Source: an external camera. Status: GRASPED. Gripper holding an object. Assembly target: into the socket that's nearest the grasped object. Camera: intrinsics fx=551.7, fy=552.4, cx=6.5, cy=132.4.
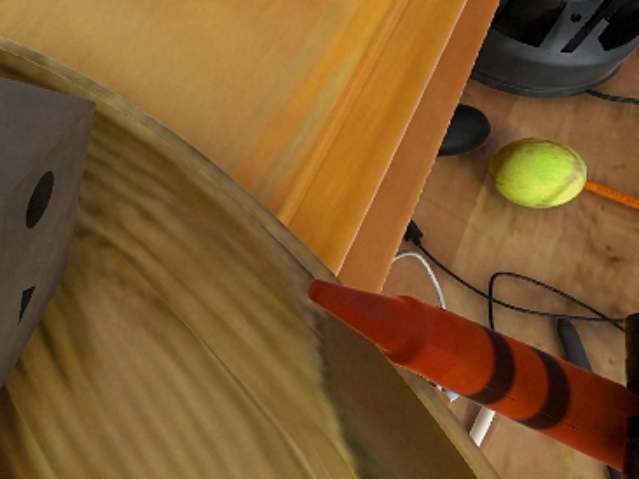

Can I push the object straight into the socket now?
Not yet. Tilt the object's tail end 6.2 degrees up in the image, pivoting on its leading end. Move the object 0.6 mm farther from the camera. Then push it straight in.
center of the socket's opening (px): (40, 199)
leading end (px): (309, 287)
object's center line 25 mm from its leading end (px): (566, 402)
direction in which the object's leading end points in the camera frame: [-0.86, -0.37, 0.34]
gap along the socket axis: 34.8 mm
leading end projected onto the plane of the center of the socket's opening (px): (40, 196)
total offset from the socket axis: 0.7 mm
